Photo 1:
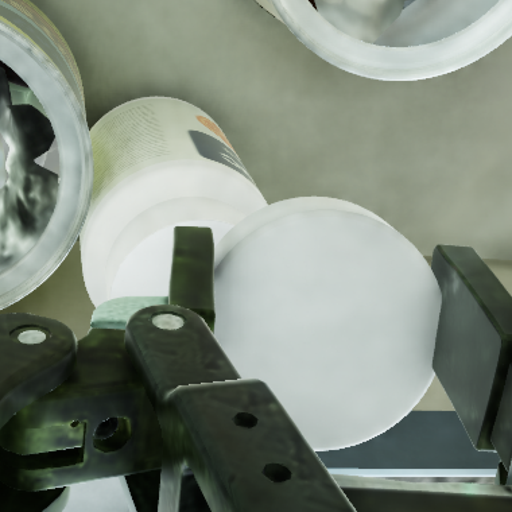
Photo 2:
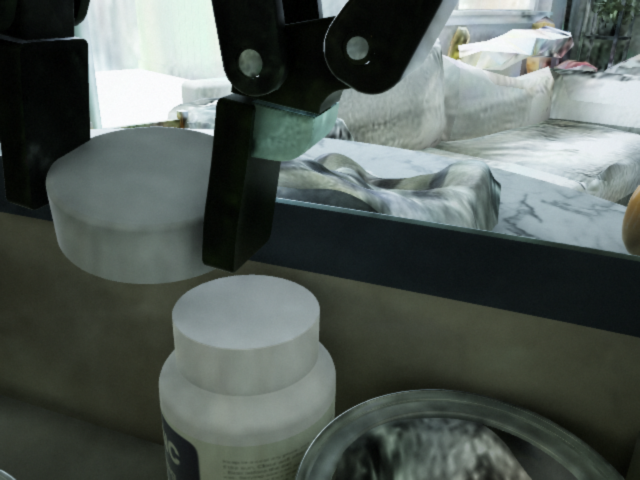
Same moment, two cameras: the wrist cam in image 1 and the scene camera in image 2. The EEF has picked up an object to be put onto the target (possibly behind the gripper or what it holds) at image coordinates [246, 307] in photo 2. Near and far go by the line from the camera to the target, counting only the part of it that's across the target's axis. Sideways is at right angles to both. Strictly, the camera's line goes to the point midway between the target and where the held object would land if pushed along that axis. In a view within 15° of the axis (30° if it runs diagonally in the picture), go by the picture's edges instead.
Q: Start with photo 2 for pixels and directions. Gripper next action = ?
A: Tilt the object's back end 14° away from the viewer, pivoting on its leading end. Shift the object 21.5 mm to the right and 1.7 mm away from the viewer. Then slide it straight on.

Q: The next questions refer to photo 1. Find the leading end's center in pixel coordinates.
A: [309, 309]

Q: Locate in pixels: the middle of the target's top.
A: [196, 300]

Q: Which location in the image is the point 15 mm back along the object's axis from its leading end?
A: [321, 333]

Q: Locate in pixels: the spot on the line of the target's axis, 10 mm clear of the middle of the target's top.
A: [203, 321]

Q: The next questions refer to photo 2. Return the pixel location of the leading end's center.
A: [158, 223]

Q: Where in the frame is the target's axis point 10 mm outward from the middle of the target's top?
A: [245, 275]

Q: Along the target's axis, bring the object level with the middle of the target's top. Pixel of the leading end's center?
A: [167, 317]

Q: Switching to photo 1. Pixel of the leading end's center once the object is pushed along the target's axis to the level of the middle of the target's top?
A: [276, 253]

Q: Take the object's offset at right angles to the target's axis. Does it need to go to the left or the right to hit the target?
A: left

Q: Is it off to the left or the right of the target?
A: right
